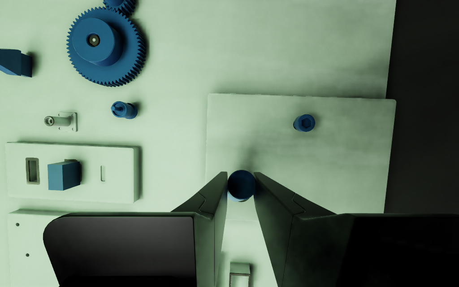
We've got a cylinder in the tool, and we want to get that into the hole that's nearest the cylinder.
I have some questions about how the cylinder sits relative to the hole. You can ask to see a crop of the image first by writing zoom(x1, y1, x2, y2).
zoom(170, 170, 280, 280)
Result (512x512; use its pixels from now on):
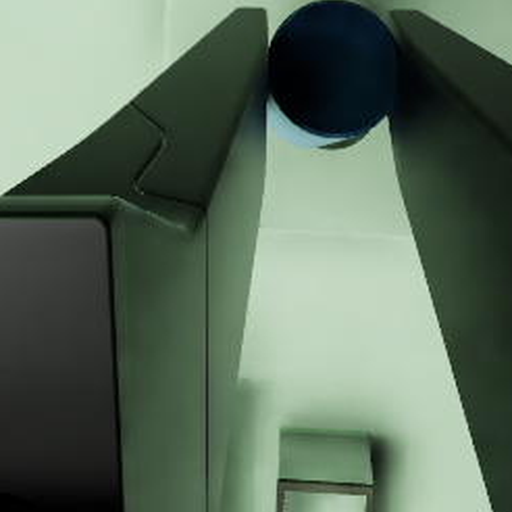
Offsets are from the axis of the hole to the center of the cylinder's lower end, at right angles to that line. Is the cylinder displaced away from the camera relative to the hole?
No
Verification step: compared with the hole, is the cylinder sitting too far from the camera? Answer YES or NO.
NO
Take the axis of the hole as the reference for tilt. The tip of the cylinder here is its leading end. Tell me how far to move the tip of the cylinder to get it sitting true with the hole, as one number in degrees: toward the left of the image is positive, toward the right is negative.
-4.8°
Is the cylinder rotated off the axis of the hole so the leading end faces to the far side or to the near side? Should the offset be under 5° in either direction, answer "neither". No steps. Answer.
Far side
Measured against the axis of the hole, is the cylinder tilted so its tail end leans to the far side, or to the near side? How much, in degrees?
Near side, 24.3°
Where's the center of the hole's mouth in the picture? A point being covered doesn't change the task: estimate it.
(331, 104)
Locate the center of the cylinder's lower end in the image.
(307, 99)
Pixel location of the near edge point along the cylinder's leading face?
(302, 53)
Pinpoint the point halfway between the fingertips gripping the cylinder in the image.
(314, 47)
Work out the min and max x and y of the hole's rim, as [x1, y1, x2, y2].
[285, 58, 378, 148]
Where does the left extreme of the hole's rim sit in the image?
(285, 106)
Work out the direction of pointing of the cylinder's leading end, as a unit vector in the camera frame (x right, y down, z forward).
[-0.03, 0.34, 0.94]
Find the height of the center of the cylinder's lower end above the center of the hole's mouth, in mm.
5.1 mm
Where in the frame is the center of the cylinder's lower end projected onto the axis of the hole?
(332, 114)
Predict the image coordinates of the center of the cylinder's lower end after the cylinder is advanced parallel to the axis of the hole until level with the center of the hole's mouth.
(307, 89)
